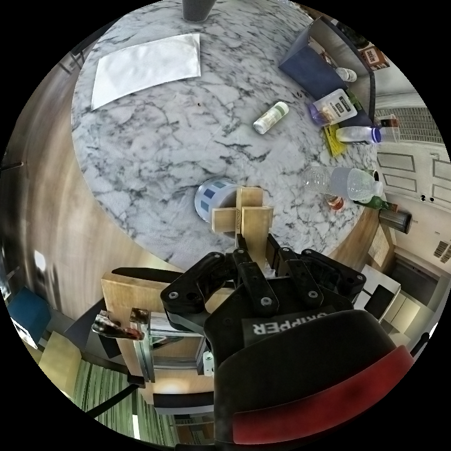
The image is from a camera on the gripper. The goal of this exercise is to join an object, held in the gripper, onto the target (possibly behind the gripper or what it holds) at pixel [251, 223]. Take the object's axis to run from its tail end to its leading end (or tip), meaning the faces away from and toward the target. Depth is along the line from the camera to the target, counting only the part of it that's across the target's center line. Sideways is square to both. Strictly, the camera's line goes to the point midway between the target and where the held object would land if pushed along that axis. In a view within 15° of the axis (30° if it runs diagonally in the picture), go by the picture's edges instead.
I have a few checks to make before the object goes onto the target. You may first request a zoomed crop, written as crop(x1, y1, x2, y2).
crop(170, 180, 320, 330)
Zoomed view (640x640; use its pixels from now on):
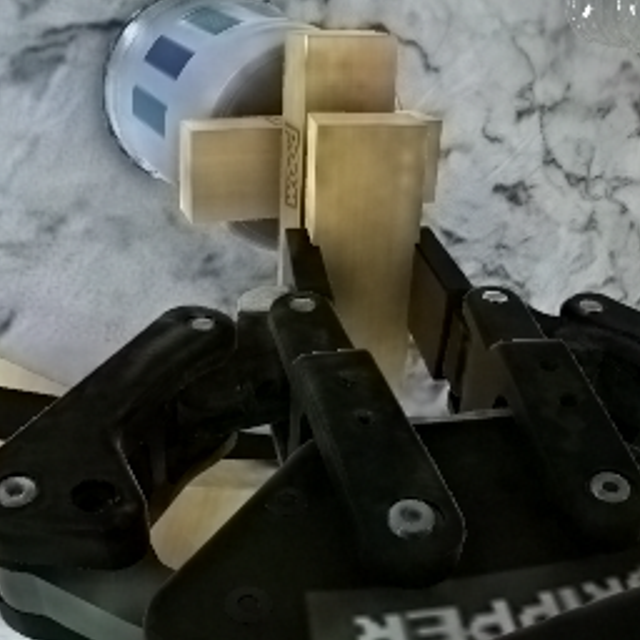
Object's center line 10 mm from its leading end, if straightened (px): (370, 275)
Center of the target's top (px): (347, 183)
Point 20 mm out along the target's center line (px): (384, 208)
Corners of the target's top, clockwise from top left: (304, 33), (400, 34), (379, 309), (293, 323)
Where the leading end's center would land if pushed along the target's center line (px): (341, 249)
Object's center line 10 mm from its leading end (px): (360, 275)
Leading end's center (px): (352, 259)
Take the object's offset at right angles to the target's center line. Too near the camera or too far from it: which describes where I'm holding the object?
Too far from it.
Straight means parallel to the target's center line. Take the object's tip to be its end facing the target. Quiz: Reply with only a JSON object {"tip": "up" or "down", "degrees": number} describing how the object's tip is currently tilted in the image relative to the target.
{"tip": "up", "degrees": 8}
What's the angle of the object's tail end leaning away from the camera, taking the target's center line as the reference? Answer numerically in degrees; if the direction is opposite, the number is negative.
-12
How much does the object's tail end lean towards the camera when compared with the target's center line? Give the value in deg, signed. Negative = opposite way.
+12
